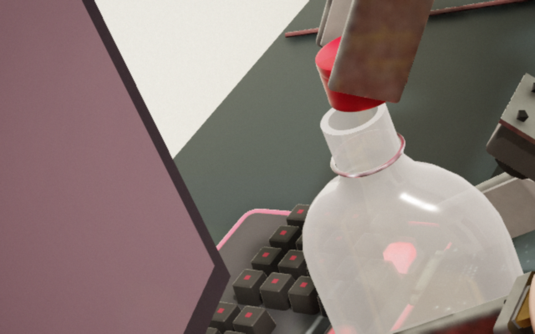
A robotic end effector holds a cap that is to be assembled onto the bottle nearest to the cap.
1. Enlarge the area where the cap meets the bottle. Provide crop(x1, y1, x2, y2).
crop(300, 10, 450, 160)
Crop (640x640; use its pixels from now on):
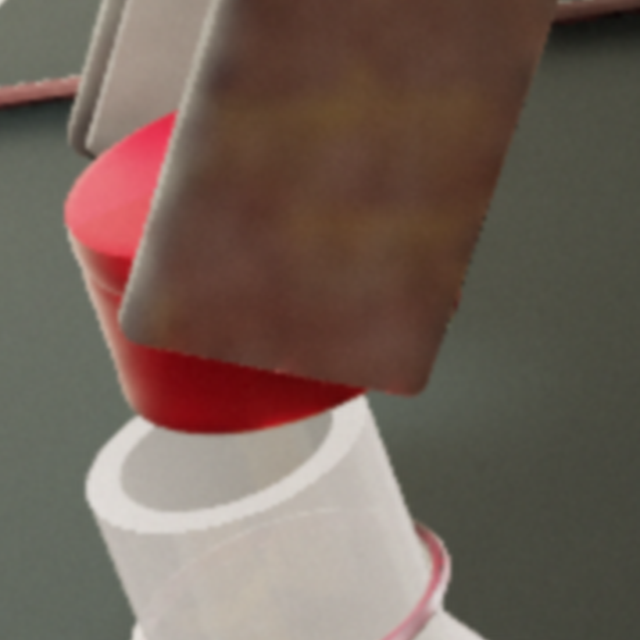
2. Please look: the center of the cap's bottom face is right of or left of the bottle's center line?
right
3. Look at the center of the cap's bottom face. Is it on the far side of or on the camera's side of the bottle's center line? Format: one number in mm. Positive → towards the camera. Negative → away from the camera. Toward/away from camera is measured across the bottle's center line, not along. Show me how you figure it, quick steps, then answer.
Lower end at (291, 336), bottle at (225, 446)
Gap along the axis ≈ 2.2 mm
Pushed straight on, it lands at (299, 357)
Its miss has a component of 57.3 px away from the camera
Scale that way ≈ 5.57 px/mm
Offset = 57.3 / 5.57 = 10.3 mm
So: -10.3
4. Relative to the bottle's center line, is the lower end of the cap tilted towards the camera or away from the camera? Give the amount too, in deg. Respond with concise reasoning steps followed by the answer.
Lower end at (291, 336)
10 mm back along its center line: (256, 239)
If it were straight, that would be at (255, 240)
The difference has a component of 0.8 px away from the camera
At about 5.29 px/mm, that's 0.8 / 5.29 = 0.2 mm
Its top leans asin(0.2 / 10) = 1° that way, so its lower end points towards the camera
So: towards, 1°
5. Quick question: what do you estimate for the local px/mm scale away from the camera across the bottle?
5.7
